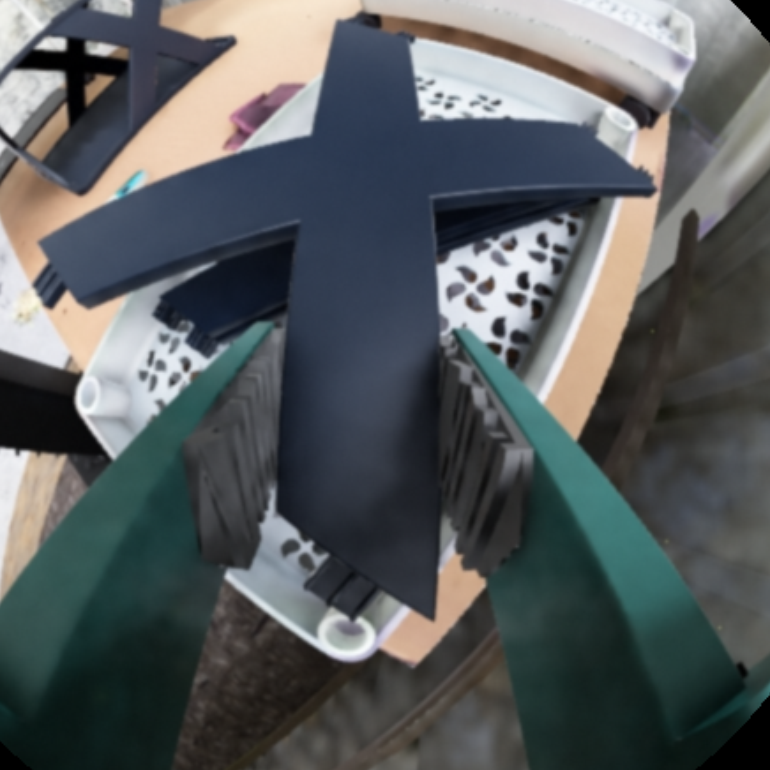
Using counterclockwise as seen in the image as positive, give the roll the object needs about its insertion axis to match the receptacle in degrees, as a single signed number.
5

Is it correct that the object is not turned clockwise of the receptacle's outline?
No

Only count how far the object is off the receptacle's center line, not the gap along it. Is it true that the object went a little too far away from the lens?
No

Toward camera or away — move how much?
17.1 mm away from the camera.

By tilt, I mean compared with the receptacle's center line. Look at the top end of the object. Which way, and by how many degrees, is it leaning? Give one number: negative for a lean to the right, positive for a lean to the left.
-11°

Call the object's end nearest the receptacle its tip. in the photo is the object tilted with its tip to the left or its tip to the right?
left
